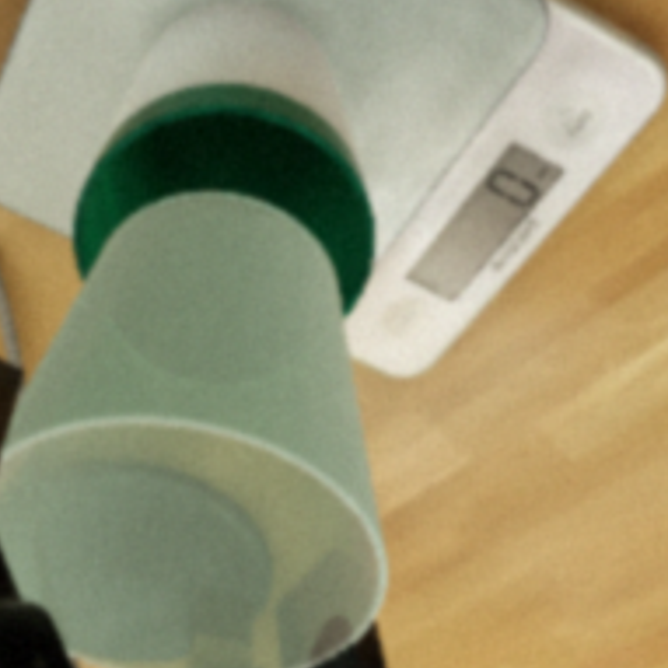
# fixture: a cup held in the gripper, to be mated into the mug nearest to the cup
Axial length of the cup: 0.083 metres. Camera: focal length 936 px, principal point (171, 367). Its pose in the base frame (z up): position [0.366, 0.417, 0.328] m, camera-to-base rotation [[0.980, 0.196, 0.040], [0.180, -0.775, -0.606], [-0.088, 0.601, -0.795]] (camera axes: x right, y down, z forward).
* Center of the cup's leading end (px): (216, 294)
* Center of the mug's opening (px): (221, 251)
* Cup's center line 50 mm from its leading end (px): (189, 441)
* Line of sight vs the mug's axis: 30°
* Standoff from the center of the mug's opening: 9 mm
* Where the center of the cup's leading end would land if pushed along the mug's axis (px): (217, 274)
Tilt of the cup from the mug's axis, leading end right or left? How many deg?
Right, 3°
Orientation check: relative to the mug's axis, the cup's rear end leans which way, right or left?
Left
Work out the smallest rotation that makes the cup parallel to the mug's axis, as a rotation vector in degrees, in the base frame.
[-5, 2, 0]
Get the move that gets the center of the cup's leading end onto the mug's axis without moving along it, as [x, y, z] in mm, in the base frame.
[-0.4, 6.5, 0.0]
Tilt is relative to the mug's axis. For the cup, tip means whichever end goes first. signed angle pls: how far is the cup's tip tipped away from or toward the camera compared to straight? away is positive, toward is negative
-4°
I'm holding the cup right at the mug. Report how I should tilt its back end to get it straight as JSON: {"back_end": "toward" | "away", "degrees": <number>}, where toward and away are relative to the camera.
{"back_end": "toward", "degrees": 4}
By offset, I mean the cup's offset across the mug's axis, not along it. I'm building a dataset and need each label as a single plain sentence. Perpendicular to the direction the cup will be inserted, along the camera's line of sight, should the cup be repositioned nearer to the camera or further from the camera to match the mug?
It should be repositioned nearer to the camera.
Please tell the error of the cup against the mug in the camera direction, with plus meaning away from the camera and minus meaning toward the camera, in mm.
+7 mm
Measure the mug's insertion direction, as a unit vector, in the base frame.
[0.00, 0.00, -1.00]
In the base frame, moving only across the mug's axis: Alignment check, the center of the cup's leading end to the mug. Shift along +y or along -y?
+y
